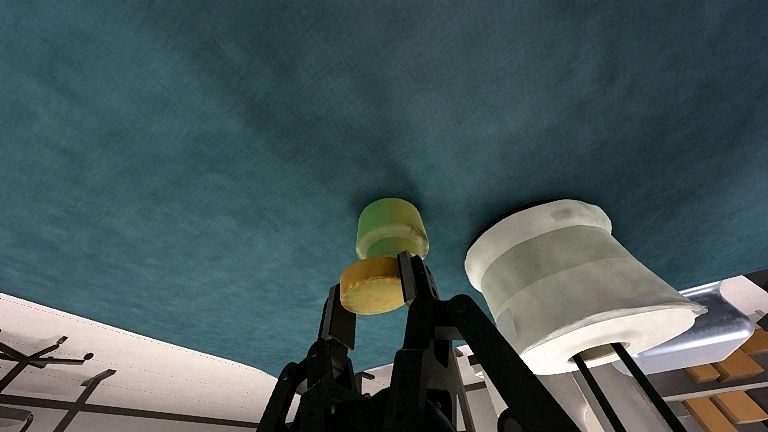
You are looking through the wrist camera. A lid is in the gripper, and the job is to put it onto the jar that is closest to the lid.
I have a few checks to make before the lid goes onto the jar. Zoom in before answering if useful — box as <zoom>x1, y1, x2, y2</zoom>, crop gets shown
<zoom>290, 180, 450, 340</zoom>
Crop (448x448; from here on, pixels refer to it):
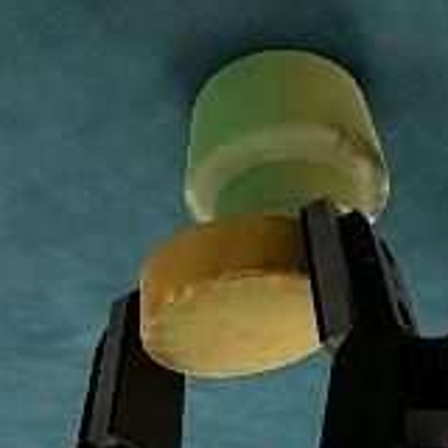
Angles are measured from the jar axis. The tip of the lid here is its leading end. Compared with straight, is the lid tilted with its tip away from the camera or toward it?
It's tilted with its tip toward the camera.
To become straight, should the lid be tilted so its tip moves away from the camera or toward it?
It should be tilted so its tip moves away from the camera.
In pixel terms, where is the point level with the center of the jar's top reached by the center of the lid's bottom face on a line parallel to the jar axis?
(237, 234)
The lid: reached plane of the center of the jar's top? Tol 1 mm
No
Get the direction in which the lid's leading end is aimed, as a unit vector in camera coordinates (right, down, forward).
[-0.16, -0.68, 0.71]
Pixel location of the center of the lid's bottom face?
(238, 273)
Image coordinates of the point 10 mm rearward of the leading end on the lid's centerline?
(244, 311)
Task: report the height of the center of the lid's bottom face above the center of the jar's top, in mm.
11
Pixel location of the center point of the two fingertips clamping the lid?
(239, 284)
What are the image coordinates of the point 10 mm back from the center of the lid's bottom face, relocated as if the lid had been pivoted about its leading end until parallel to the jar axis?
(239, 310)
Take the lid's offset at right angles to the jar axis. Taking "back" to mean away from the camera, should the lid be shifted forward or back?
back
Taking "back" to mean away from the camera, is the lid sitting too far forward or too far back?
too far forward
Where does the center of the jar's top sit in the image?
(292, 250)
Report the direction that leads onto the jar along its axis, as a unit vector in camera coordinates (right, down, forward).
[-0.05, -0.65, 0.75]
